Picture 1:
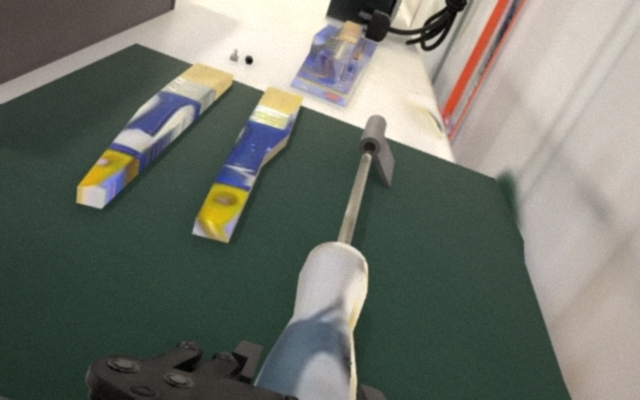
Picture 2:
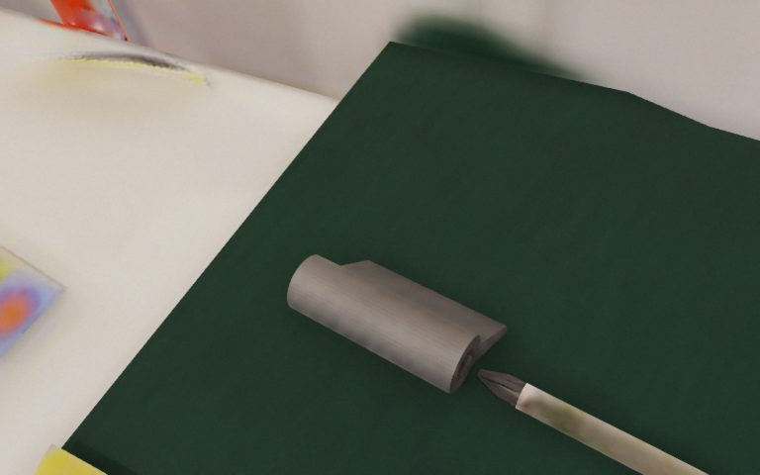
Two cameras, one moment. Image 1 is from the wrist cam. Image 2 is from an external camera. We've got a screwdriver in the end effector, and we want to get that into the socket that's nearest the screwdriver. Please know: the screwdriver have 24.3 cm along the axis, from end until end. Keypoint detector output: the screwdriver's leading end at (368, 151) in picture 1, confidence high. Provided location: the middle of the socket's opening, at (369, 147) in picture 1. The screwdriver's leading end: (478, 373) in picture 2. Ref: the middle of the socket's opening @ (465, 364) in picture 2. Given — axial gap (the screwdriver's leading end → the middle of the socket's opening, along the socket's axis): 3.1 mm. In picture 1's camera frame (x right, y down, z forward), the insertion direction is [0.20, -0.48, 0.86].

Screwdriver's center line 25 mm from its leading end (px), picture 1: (364, 168)
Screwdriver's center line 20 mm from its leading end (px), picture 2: (566, 417)
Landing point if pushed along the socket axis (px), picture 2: (465, 367)
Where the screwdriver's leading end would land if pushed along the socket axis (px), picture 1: (369, 149)

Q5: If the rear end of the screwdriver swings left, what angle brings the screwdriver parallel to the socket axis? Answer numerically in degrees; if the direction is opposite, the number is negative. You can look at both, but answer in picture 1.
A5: 1

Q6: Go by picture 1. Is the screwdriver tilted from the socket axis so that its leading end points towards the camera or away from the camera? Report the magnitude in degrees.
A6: 1° towards

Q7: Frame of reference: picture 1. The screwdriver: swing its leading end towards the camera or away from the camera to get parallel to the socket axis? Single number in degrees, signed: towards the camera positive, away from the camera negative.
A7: -1

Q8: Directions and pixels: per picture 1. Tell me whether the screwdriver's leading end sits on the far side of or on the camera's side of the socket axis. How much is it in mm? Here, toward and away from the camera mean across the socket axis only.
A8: 1.6 mm to the far side

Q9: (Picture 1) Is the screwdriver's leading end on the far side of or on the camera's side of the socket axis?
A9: Far side

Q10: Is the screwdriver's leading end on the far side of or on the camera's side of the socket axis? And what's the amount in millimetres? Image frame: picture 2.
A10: 1.5 mm to the far side
